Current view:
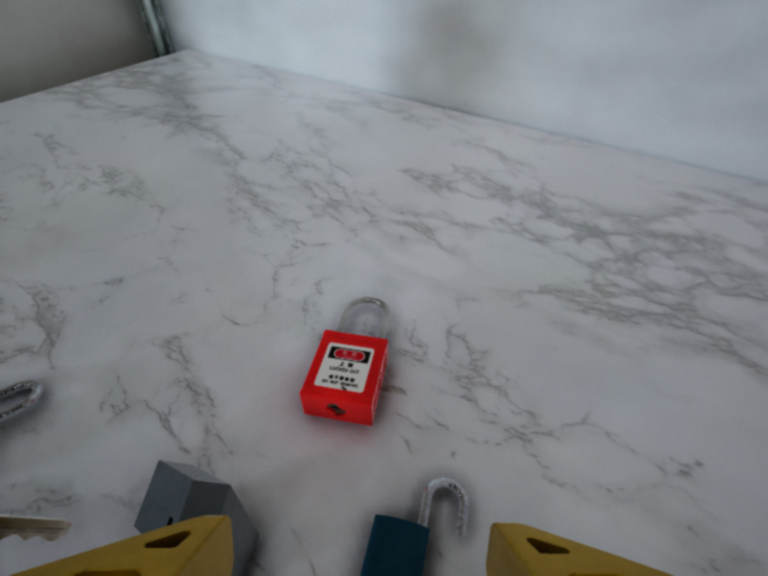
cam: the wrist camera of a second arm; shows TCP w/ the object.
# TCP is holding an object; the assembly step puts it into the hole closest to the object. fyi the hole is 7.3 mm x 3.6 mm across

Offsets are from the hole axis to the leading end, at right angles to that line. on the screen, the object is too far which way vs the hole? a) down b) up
a

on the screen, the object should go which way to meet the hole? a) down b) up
b

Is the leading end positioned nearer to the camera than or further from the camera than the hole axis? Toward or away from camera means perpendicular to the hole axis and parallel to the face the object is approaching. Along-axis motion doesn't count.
Nearer

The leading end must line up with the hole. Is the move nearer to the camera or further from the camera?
Further

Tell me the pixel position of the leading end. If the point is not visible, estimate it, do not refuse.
(69, 529)

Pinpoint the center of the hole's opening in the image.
(167, 529)

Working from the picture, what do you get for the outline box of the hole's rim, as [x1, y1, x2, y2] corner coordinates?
[161, 516, 173, 542]

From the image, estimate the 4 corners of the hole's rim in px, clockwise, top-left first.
(169, 516), (173, 519), (165, 542), (161, 539)

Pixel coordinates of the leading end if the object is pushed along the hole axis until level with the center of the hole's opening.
(171, 534)

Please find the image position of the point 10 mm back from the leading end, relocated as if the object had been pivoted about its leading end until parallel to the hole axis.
(28, 527)
